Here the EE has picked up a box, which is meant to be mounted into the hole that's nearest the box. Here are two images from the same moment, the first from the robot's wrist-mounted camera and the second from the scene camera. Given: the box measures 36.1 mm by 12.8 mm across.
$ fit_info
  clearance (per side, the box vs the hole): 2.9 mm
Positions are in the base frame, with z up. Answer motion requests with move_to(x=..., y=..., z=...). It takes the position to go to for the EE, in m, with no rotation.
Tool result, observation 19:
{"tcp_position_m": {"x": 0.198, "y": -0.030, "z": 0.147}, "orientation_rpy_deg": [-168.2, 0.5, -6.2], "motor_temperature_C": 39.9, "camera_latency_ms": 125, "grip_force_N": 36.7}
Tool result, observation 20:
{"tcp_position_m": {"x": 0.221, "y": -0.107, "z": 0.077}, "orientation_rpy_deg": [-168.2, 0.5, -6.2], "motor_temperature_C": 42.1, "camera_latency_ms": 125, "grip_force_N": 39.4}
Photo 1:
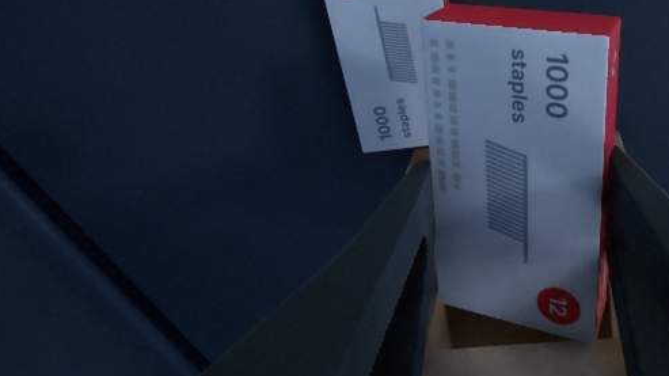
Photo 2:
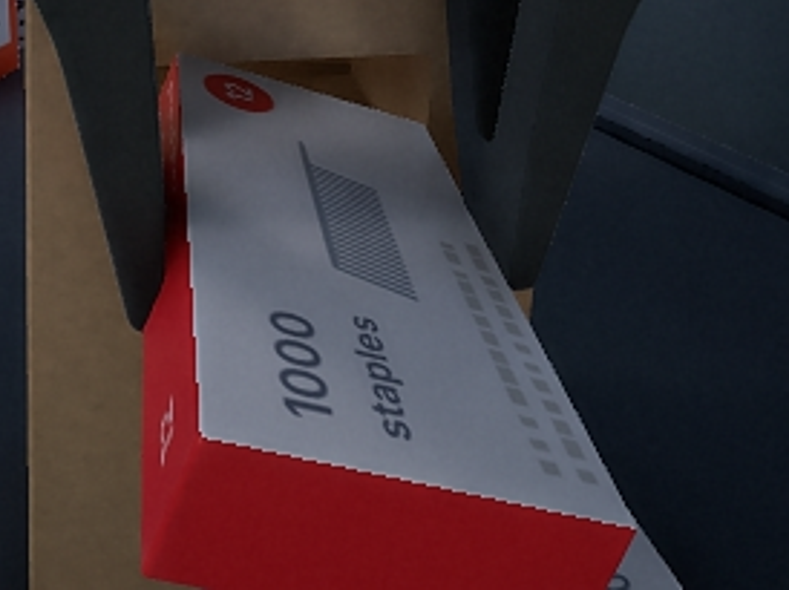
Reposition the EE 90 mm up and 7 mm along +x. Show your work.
Now at {"x": 0.221, "y": -0.107, "z": 0.077}
Move by {"x": 0.007, "y": 0.000, "z": 0.090}
x: 0.221 + 0.007 = 0.228
y: -0.107 + 0.000 = -0.107
z: 0.077 + 0.090 = 0.167
Final answer: move_to(x=0.228, y=-0.107, z=0.167)

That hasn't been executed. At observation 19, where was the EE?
{"x": 0.198, "y": -0.030, "z": 0.147}
